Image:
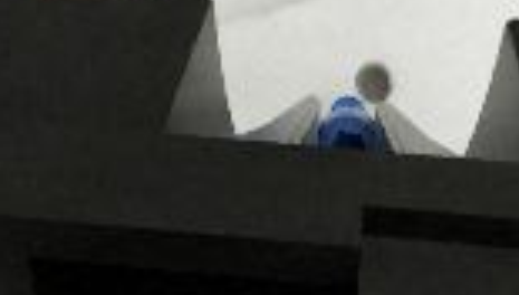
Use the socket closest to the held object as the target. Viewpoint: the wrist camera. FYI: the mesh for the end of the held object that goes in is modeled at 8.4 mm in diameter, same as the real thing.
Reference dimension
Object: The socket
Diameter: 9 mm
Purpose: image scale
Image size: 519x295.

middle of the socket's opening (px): (374, 82)
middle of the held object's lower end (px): (347, 114)
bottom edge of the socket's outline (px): (375, 103)
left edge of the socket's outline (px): (355, 82)
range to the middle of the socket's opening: 19.5 cm
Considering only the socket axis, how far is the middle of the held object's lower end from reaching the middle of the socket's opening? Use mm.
Hard to tell when looking along the axis: probably 0 to 14 mm. A look from the side would settle it.
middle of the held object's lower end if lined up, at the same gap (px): (375, 81)
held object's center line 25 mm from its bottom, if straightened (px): (348, 113)
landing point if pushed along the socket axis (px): (347, 114)
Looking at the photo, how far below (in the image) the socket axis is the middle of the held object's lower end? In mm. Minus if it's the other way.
+6.8
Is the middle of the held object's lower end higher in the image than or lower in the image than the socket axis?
lower
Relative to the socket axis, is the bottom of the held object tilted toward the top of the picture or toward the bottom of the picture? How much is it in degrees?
up, 12°
